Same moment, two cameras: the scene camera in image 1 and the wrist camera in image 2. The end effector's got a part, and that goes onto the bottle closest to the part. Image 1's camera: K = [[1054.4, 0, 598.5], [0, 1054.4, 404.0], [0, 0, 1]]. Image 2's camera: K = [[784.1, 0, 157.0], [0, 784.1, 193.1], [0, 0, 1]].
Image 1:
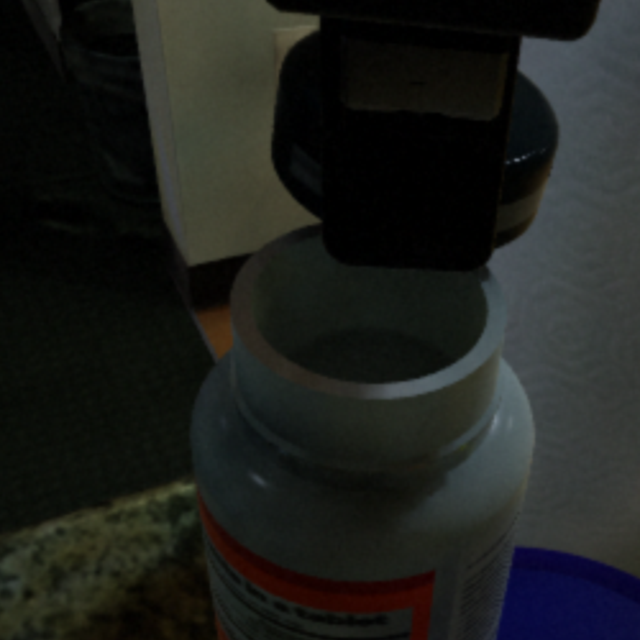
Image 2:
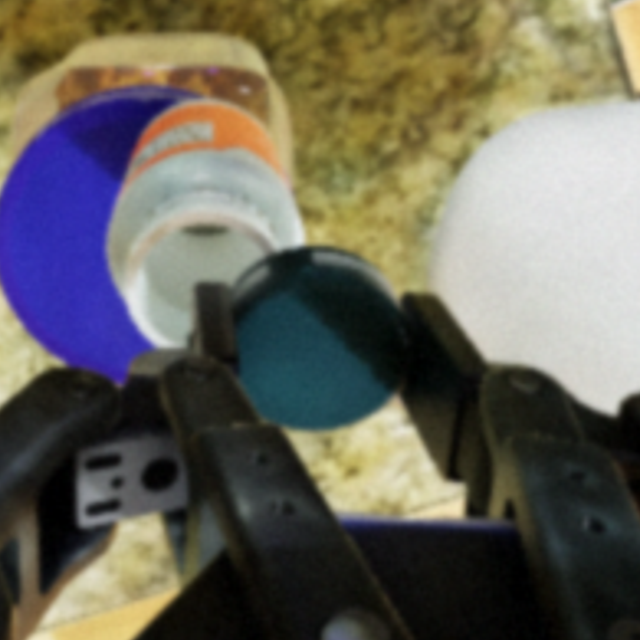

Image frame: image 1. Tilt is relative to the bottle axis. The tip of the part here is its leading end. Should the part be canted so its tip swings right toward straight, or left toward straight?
Right
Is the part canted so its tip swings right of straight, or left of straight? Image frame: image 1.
Left
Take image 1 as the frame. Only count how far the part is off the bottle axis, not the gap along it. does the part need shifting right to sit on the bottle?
no
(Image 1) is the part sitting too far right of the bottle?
yes
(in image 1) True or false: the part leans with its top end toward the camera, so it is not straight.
False
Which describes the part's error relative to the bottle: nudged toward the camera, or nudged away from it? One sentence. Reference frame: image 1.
It's nudged away from the camera.
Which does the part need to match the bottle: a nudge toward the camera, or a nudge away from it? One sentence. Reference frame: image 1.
It needs a nudge toward the camera.
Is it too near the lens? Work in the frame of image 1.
No
